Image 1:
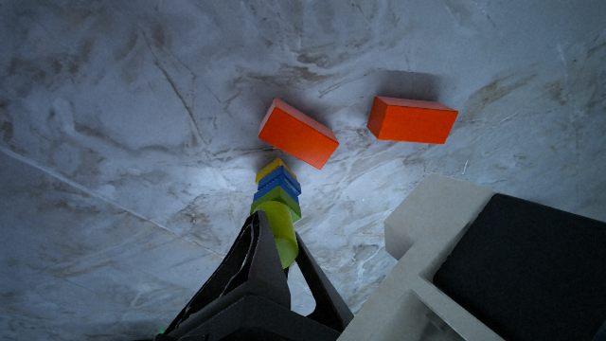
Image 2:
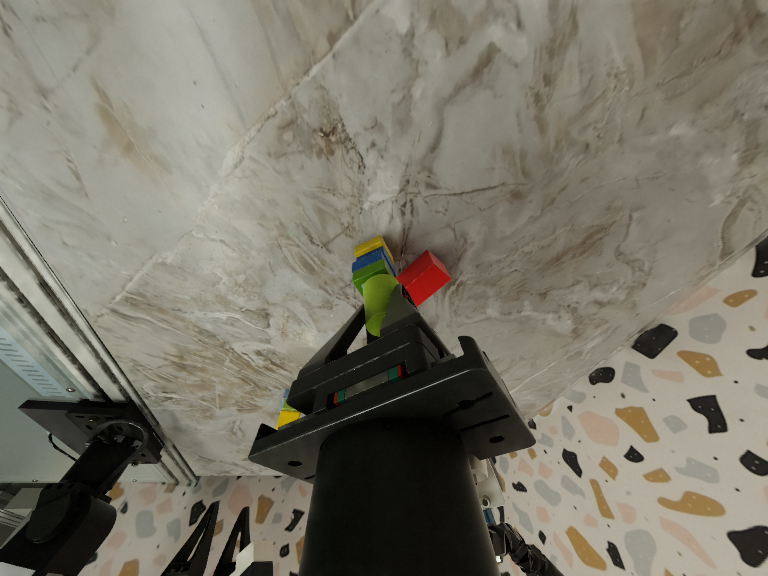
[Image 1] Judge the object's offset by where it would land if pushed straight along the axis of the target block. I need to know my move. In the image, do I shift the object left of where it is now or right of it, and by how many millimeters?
Right of it, 3.3 mm
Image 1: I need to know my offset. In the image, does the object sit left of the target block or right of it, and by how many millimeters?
Left of it, 3.3 mm
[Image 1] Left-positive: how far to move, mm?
-3.3 mm
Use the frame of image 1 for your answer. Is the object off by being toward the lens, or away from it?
Toward the lens, 3.2 mm.
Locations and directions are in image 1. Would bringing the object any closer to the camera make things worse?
Yes
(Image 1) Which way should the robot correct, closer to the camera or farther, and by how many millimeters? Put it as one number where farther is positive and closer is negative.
+3.2 mm
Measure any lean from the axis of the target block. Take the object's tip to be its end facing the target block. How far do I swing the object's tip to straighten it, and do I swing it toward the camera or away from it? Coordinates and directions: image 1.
5°, toward the camera
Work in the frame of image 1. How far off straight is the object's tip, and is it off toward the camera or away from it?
5°, away from the camera
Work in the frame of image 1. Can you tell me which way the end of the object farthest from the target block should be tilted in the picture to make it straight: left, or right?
Left
